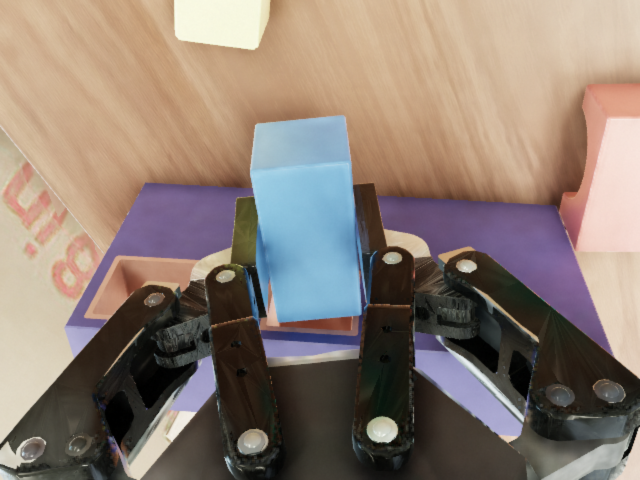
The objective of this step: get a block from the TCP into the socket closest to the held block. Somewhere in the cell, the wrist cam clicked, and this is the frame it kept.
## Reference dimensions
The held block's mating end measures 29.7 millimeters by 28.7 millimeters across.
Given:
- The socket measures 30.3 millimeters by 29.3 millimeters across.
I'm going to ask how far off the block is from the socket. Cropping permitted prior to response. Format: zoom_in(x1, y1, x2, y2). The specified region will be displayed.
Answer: zoom_in(160, 120, 430, 390)
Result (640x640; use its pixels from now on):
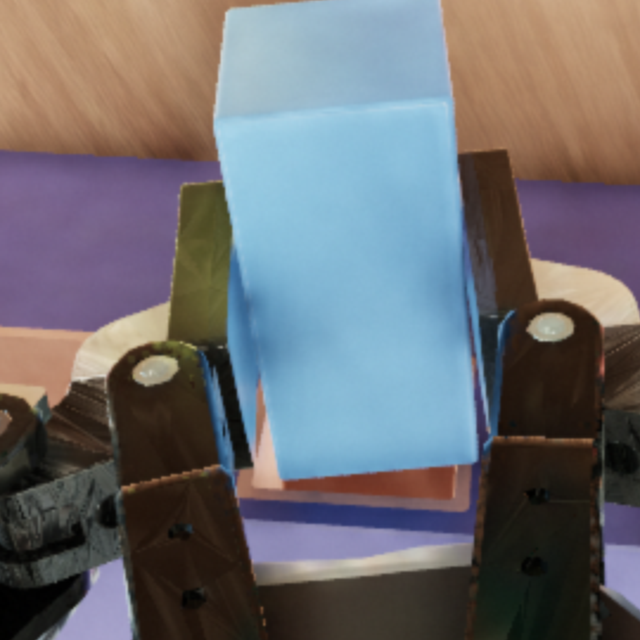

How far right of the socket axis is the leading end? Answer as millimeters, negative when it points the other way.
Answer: 2

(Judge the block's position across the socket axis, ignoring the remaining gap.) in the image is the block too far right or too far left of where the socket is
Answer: too far right

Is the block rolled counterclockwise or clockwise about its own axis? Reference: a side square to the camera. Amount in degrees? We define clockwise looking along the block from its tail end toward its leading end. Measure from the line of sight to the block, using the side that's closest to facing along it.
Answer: Clockwise, 3 deg

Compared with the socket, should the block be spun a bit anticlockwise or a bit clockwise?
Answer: clockwise

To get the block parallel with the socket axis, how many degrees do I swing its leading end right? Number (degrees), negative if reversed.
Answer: -6
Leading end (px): (376, 405)
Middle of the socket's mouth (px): (361, 422)
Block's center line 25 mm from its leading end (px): (359, 272)
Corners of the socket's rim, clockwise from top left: (278, 352), (462, 364), (454, 501), (250, 487)
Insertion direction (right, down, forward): [-0.01, 0.79, 0.61]
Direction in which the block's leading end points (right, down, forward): [0.09, 0.79, 0.61]
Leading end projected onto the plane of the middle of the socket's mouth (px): (375, 422)
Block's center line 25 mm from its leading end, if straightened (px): (378, 271)
